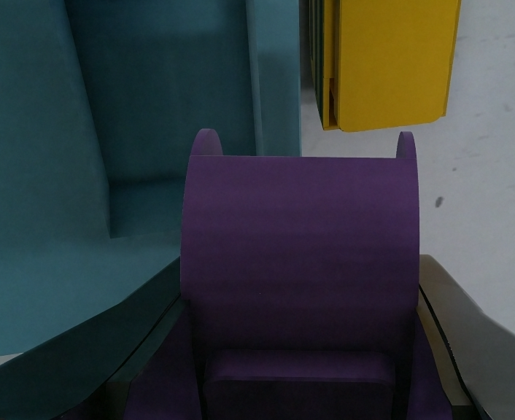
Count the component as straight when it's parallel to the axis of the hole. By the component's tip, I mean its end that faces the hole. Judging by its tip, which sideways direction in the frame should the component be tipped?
Left
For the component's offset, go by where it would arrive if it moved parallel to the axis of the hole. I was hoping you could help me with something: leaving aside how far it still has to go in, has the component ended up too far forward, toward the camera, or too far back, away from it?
back
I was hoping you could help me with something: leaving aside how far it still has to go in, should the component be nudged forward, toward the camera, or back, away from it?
forward
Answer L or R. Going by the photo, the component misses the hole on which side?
R
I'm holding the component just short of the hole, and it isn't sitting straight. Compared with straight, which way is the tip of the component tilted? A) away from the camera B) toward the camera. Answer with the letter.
A
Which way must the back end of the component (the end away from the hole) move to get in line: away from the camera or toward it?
Away from the camera
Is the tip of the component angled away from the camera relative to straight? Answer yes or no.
yes
